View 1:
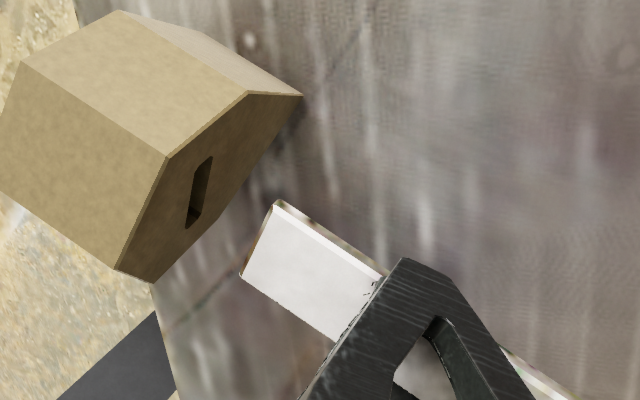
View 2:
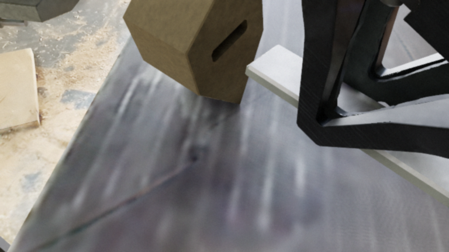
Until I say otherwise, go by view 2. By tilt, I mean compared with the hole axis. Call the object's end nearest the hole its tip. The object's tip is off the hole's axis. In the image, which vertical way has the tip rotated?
Up
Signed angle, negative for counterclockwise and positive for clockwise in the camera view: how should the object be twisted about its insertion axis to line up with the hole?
-18°
